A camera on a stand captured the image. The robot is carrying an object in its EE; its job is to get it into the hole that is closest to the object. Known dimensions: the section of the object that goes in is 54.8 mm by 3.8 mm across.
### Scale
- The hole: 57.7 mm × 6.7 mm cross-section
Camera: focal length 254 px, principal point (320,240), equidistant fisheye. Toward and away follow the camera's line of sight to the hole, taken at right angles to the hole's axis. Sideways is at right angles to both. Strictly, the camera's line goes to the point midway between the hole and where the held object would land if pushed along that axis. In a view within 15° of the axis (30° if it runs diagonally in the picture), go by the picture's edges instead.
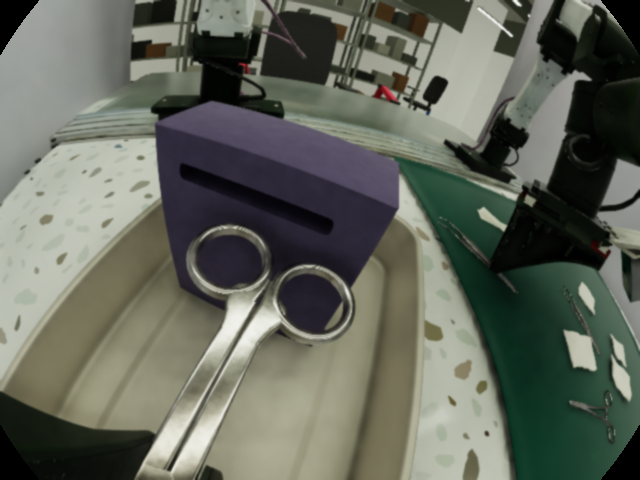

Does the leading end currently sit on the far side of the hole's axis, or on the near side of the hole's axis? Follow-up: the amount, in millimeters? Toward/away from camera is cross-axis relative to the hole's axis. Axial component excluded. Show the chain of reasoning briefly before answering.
Leading end at (289,249), hole at (247,195)
Gap along the axis ≈ 2.5 mm
Pushed straight in, it lands at (291,244)
Its miss has a component of 13.7 px to the far side
Scale that way ≈ 2.21 px/mm
Offset = 13.7 / 2.21 = 6.2 mm
=> Far side, 6.2 mm

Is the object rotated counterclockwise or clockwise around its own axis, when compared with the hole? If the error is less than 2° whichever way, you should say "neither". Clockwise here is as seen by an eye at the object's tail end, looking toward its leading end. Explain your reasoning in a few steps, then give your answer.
Across its leading end, its midline runs from (238,223) to (342,275)
Matched to the hole, that would run from (237,226) to (344,272)
So it's rolled about 5° clockwise
=> Clockwise

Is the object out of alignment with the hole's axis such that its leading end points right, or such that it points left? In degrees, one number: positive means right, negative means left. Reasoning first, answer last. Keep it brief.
Leading end at (289,249)
50 mm back along its center line: (211,388)
If it were straight, that would be at (216,390)
The difference has a component of 5.1 px left
At about 4.38 px/mm, that's 5.1 / 4.38 = 1.2 mm
Its tail end leans asin(1.2 / 50) = 1° that way, so its leading end points right
=> 1

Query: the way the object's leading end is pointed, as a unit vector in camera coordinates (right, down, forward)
[0.28, -0.61, 0.74]

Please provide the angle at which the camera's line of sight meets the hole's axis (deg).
43°

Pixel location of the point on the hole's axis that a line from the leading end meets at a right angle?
(244,199)
